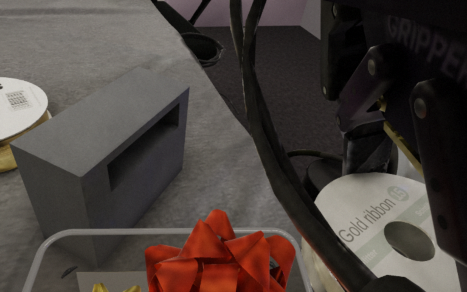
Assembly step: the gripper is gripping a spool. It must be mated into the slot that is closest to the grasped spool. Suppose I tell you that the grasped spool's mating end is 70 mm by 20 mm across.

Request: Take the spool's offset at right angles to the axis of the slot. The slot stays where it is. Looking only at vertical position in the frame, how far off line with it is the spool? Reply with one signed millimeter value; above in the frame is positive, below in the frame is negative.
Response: -9.7 mm
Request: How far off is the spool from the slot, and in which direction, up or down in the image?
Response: 9.7 mm down
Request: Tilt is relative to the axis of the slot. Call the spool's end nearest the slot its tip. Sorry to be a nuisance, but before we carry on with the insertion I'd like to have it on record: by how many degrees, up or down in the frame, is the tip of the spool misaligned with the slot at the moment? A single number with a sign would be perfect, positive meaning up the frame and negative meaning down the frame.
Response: -11°
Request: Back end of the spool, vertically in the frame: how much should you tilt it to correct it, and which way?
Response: 11°, down
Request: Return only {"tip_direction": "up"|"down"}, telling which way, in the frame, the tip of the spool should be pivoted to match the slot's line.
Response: {"tip_direction": "up"}
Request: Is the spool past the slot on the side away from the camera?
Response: No
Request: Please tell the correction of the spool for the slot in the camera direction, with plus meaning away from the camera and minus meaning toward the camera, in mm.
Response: +25.1 mm
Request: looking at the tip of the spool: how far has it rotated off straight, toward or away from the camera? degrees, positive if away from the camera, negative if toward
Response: -3°
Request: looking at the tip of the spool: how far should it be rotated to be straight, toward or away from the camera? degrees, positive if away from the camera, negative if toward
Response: +3°
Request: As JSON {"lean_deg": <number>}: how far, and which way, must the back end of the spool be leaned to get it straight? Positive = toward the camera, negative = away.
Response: {"lean_deg": 3}
